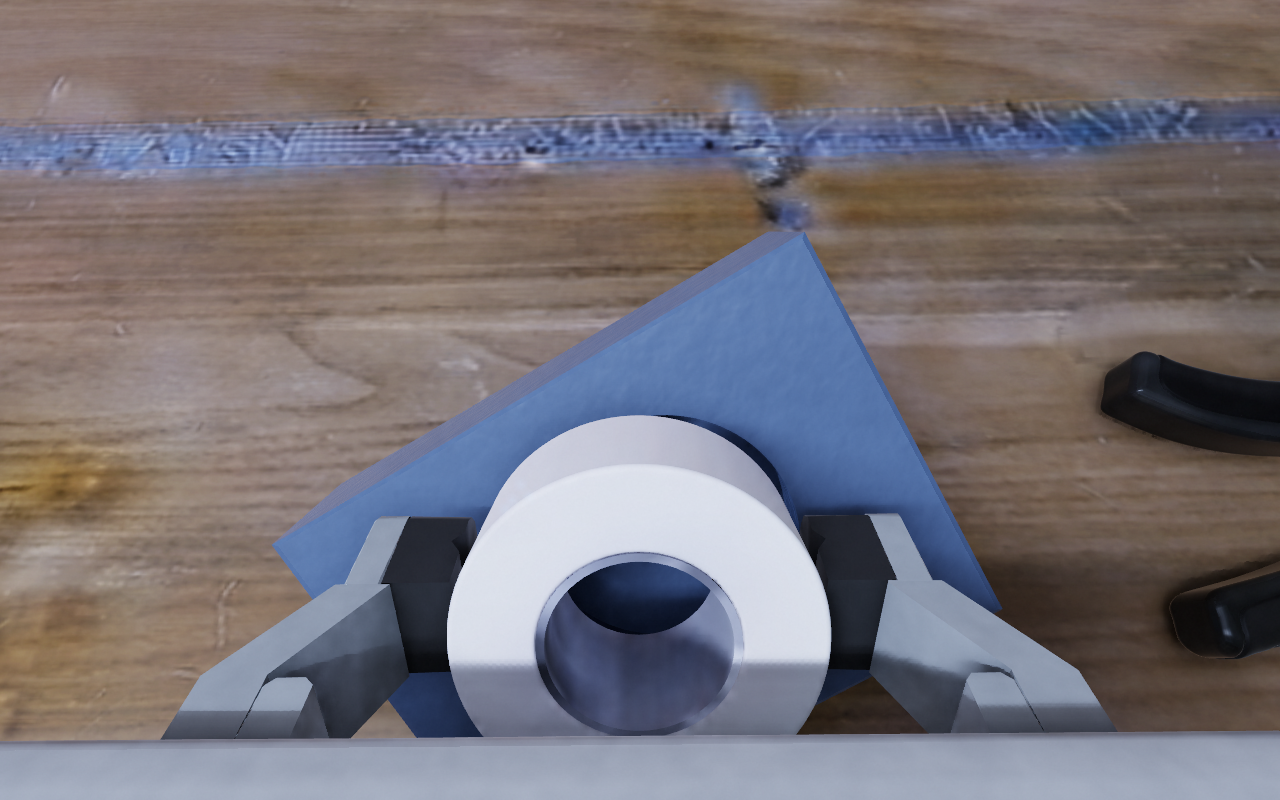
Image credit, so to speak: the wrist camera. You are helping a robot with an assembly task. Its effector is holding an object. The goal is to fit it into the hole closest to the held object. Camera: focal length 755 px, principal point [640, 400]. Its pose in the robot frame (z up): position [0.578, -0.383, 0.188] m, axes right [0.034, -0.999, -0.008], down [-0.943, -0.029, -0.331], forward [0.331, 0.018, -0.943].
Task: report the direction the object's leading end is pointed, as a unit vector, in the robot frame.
[0.55, 0.03, -0.83]
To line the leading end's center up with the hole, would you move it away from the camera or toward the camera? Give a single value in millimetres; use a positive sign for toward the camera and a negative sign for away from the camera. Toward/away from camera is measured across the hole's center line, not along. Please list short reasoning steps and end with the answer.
Leading end at [638, 565], hole at [662, 548]
Gap along the axis ≈ 19.5 mm
Pushed straight in, it lands at [637, 522]
Its miss has a component of 28.4 px toward the camera
Scale that way ≈ 4.79 px/mm
Offset = 28.4 / 4.79 = 5.9 mm
So: -5.9
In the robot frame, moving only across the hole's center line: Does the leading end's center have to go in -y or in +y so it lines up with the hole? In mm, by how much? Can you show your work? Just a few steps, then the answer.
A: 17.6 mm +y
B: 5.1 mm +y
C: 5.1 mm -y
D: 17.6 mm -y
Move right ≈ 4.6 mm, along [0.10, -0.99, 0.02]
Move away from the camera ≈ 5.9 mm, along [-0.84, -0.09, -0.53]
y: 4.6 × -0.99 + 5.9 × -0.09 = -5.1 mm
So: C
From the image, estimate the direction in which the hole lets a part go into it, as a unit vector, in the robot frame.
[0.53, 0.04, -0.85]
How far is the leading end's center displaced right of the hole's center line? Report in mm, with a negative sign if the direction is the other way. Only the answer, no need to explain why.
-4.6
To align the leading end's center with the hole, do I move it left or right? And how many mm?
right, 4.6 mm
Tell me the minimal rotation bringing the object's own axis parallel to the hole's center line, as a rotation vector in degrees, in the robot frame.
[0, 2, 0]
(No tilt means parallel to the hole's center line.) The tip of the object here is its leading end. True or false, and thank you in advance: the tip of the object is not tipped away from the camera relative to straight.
True
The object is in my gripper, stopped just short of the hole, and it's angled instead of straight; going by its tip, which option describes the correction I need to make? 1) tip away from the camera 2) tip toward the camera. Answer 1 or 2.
1
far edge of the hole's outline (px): [671, 671]
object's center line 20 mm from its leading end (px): [639, 629]
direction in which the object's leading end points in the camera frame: [0.00, -0.25, 0.97]
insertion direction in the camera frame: [-0.01, -0.22, 0.98]
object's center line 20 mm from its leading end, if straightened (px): [640, 625]
